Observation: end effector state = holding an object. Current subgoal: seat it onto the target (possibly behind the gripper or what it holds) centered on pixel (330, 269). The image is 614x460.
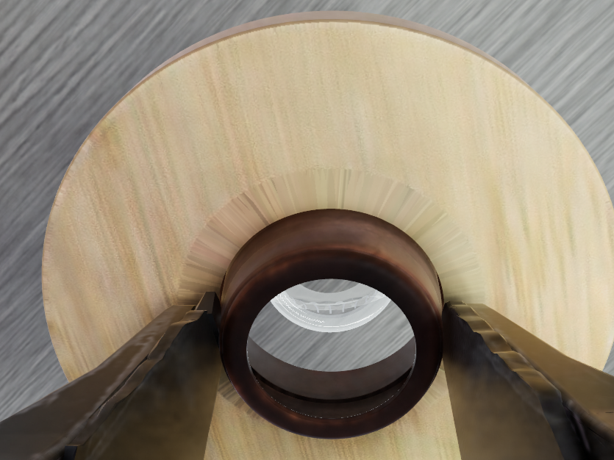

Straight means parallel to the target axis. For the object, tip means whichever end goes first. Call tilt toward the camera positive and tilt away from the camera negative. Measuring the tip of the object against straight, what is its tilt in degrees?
+6°
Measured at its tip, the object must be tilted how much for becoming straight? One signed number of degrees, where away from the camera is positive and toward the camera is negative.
+6°
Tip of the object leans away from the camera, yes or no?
No
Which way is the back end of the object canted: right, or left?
It's canted left.
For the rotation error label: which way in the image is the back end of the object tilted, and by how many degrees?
Left, 2°
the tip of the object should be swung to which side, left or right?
left
